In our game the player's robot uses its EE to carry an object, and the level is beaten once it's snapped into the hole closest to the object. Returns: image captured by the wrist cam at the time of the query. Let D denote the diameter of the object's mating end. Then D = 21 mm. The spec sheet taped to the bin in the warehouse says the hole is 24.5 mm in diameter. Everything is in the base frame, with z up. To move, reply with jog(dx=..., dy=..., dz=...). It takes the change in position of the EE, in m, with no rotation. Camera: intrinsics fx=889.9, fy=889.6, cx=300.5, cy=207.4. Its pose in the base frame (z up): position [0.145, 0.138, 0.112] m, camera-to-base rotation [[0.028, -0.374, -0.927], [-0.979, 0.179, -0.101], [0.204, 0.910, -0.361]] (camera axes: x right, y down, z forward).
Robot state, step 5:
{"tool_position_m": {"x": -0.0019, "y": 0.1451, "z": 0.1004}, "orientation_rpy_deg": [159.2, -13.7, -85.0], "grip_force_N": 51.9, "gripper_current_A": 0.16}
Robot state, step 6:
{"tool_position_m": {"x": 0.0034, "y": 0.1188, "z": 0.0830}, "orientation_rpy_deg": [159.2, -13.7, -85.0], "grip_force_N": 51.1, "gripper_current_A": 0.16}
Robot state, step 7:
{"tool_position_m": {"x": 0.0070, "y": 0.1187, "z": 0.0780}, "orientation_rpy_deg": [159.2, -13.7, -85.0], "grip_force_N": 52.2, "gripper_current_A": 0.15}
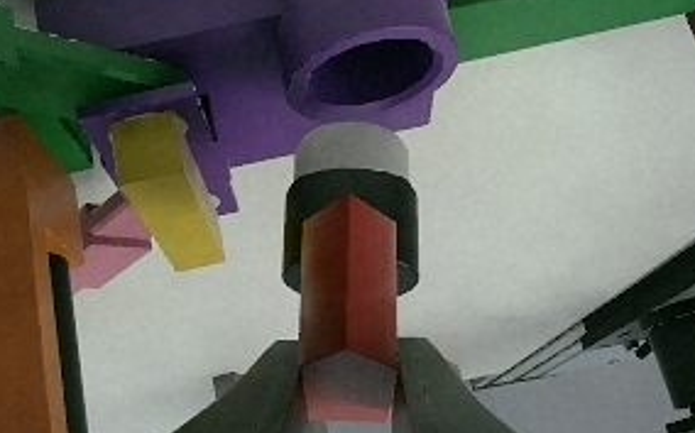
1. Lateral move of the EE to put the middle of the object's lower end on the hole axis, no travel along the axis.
jog(dx=0.0007, dy=-0.0070, dz=0.0000)
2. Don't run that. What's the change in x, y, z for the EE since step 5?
{"x": 0.0089, "y": -0.0264, "z": -0.0224}
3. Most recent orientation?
[159.2, -13.7, -85.0]
